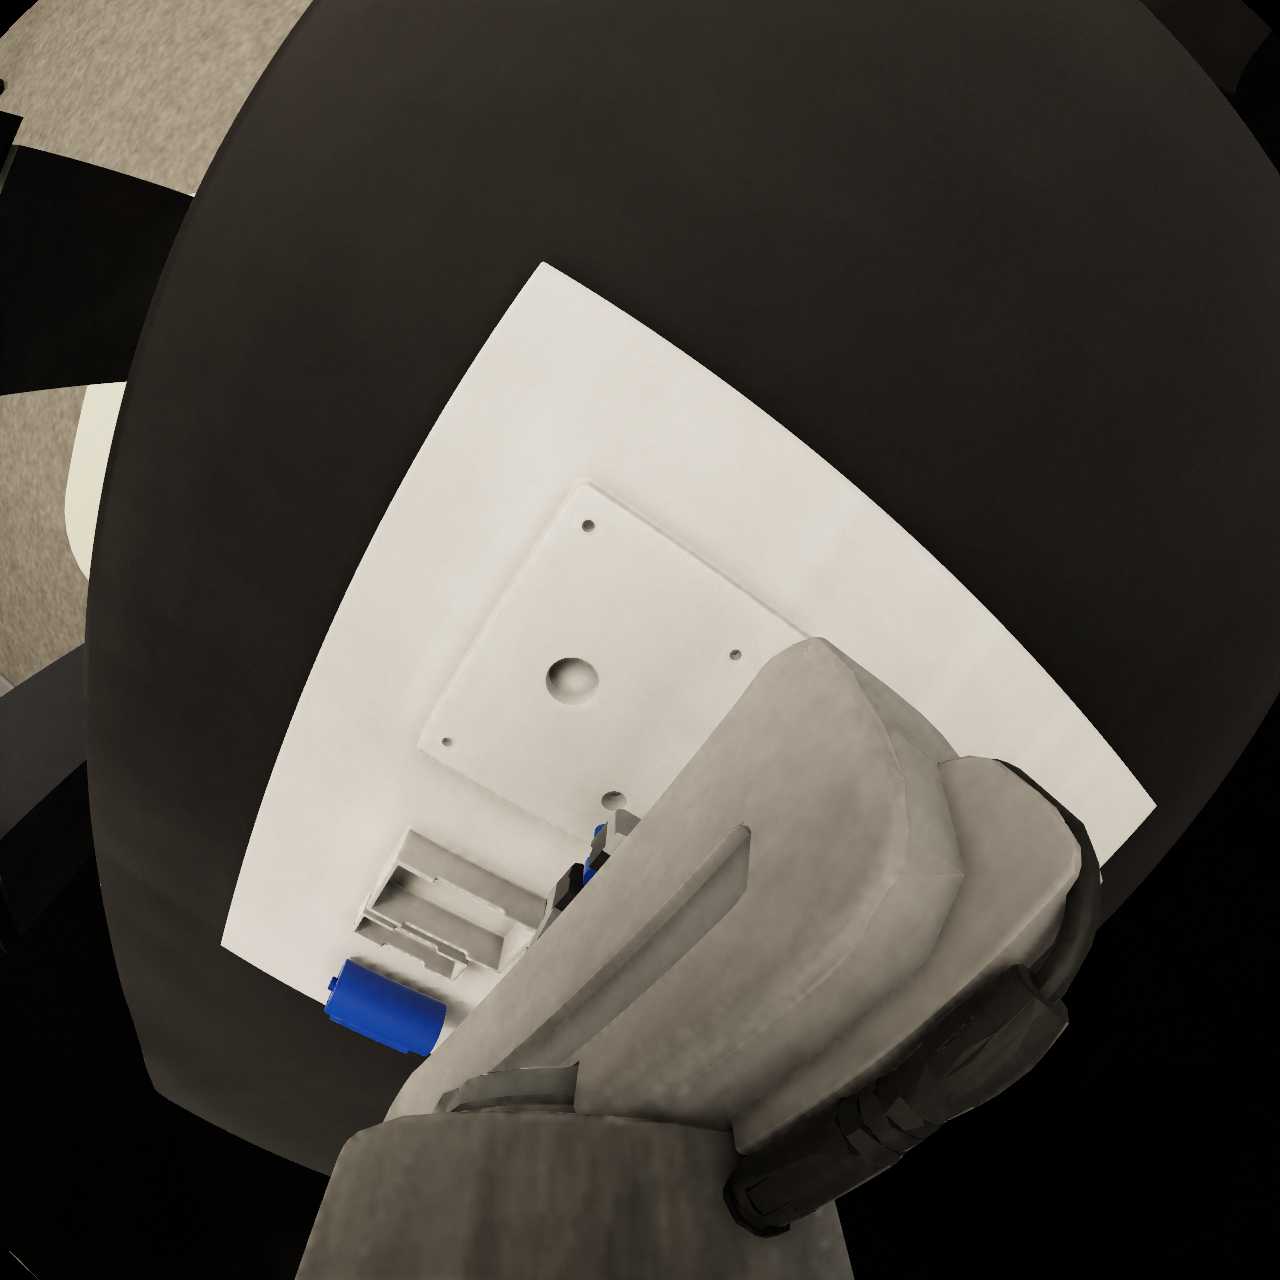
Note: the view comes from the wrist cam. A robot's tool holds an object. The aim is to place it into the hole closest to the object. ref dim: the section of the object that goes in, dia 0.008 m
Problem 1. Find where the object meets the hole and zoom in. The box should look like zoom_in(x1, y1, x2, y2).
zoom_in(560, 790, 660, 890)
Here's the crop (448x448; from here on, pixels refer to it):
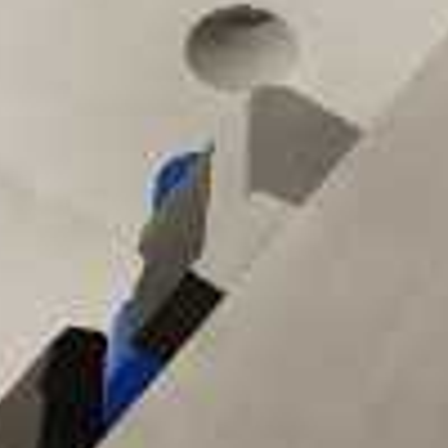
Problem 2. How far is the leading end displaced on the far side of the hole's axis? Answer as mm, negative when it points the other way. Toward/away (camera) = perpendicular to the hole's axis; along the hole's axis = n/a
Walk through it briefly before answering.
Leading end at (205, 192), hole at (242, 52)
Gap along the axis ≈ 9.3 mm
Pushed straight in, it lands at (208, 119)
Its miss has a component of 68.4 px farther from the camera
Scale that way ≈ 9.59 px/mm
Offset = 68.4 / 9.59 = 7.1 mm
Answer: +7.1
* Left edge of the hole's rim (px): (186, 49)
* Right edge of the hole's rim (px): (298, 54)
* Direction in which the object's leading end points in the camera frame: [-0.02, -0.26, 0.97]
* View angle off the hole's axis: 38°
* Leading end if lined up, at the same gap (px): (240, 124)
